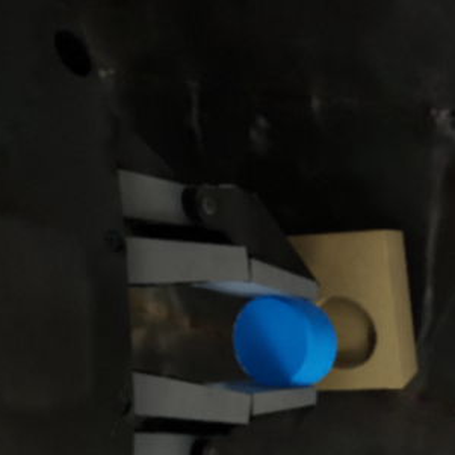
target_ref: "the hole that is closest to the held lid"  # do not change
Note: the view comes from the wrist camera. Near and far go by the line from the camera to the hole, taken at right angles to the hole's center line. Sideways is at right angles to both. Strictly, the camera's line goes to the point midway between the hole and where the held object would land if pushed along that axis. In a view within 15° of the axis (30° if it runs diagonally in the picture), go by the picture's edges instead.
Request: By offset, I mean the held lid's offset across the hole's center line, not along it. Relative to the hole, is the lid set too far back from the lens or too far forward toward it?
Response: Too far forward toward the lens, 1.5 mm.

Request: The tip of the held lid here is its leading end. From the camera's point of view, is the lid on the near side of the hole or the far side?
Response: The near side.

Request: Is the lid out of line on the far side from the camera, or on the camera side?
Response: On the camera side, 1.5 mm.

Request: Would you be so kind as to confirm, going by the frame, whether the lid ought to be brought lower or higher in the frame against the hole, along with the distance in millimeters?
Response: Lower, 3.4 mm

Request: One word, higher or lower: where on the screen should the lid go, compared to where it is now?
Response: lower

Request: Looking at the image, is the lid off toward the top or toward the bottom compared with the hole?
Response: It's off toward the top of the image.

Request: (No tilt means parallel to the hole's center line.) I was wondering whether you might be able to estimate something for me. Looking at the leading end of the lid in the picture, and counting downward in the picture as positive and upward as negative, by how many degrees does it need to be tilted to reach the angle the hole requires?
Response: -15°

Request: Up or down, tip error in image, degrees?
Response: Down 15°
